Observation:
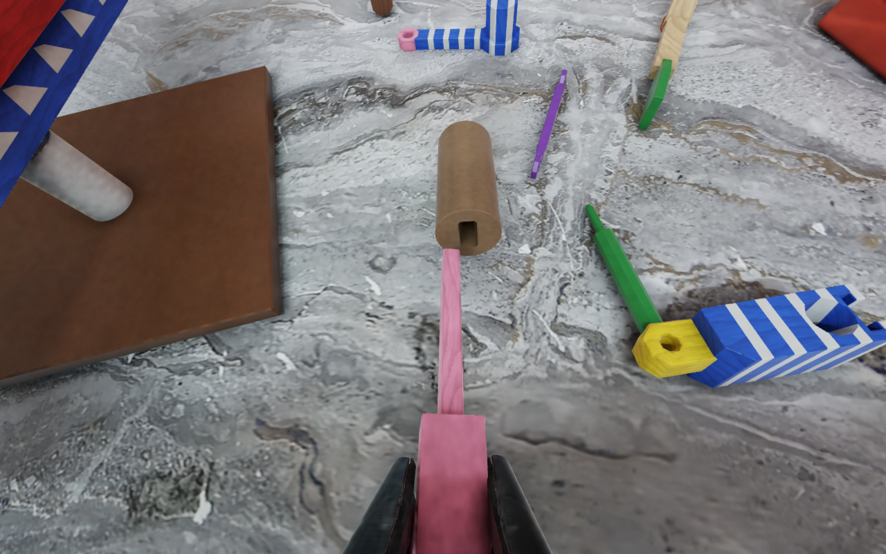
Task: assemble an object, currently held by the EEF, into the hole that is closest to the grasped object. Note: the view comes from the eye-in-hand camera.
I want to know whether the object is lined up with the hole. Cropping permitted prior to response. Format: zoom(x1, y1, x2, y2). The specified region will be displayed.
zoom(350, 180, 550, 380)
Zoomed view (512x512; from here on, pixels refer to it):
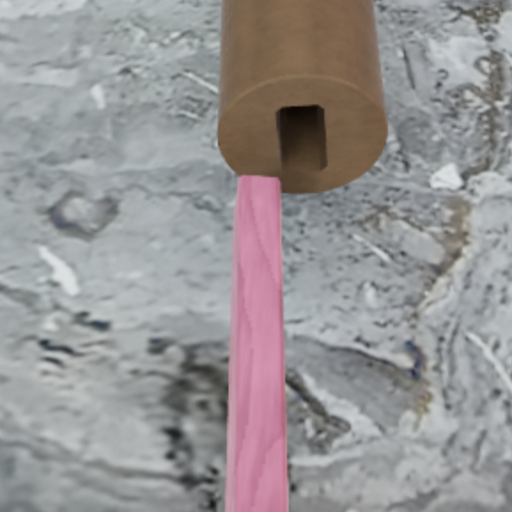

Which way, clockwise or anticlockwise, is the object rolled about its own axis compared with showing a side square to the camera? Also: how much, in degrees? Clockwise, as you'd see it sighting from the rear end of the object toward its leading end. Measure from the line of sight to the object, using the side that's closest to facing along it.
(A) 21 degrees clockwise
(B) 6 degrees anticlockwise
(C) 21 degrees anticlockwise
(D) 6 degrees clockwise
D

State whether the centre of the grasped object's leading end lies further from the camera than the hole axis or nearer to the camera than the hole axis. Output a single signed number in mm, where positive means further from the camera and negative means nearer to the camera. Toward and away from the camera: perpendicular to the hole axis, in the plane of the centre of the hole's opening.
+2.0

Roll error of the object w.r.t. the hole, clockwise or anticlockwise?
clockwise

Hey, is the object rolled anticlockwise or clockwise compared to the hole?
clockwise

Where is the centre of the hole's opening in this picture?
(302, 140)

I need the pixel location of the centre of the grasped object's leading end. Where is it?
(256, 193)

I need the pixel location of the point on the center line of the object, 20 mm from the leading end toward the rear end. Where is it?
(255, 308)

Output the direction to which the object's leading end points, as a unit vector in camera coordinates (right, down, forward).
[0.02, -0.80, 0.59]

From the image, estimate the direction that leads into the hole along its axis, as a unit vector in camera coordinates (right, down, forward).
[0.01, -0.80, 0.60]

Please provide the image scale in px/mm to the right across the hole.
6.7

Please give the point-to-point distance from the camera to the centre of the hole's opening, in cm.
13.7 cm

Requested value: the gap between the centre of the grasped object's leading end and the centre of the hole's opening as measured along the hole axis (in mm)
8.6

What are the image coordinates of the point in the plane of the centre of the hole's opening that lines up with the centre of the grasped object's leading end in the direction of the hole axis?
(256, 150)

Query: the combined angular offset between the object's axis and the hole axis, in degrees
0
